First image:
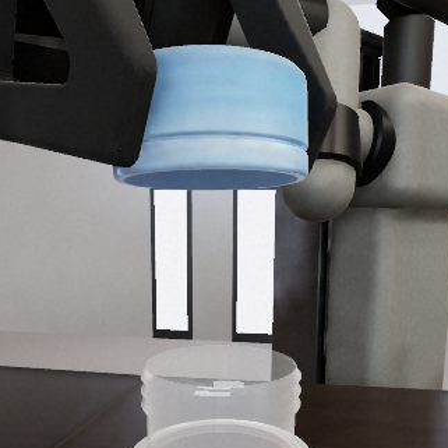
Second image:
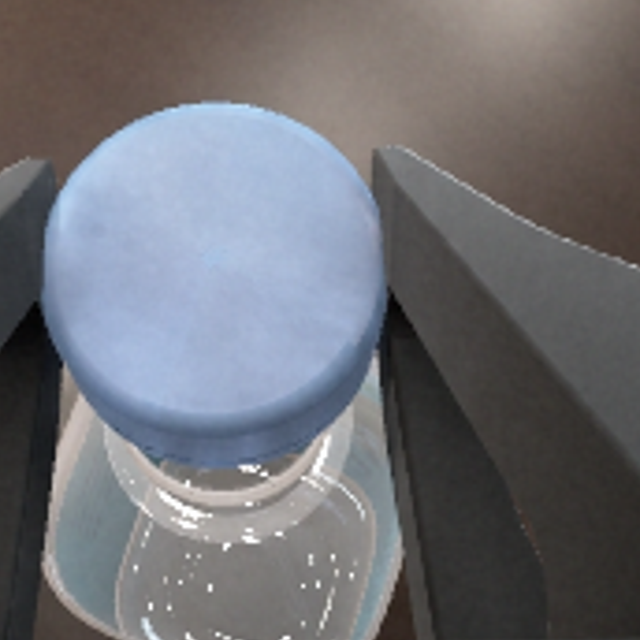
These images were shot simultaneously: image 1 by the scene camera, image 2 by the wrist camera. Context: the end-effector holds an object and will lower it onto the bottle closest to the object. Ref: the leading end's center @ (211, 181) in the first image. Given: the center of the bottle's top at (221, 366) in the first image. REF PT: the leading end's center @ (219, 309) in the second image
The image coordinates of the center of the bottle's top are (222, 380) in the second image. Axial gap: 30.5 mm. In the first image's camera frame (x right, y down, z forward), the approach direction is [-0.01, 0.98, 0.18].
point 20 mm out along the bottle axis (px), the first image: (221, 247)
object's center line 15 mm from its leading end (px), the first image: (209, 83)
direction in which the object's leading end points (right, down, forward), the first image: [0.02, 0.99, 0.14]
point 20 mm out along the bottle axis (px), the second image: (215, 326)
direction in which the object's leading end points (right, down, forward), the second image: [0.05, 0.39, 0.92]
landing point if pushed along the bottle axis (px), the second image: (229, 395)
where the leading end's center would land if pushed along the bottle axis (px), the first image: (211, 364)
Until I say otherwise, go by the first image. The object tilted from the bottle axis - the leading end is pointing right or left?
right
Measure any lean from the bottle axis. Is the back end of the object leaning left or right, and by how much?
Left, 2°
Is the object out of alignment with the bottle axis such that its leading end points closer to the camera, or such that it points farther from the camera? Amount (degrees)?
closer, 2°
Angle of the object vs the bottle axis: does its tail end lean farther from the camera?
yes
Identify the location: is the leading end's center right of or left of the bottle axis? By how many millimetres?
left, 1.7 mm
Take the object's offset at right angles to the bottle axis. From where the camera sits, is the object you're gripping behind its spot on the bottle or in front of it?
Behind
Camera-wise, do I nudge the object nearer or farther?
nearer
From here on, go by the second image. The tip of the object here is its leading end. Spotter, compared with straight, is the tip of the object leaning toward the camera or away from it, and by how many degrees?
Away from the camera, 3°
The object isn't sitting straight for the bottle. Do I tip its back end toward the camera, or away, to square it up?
Away
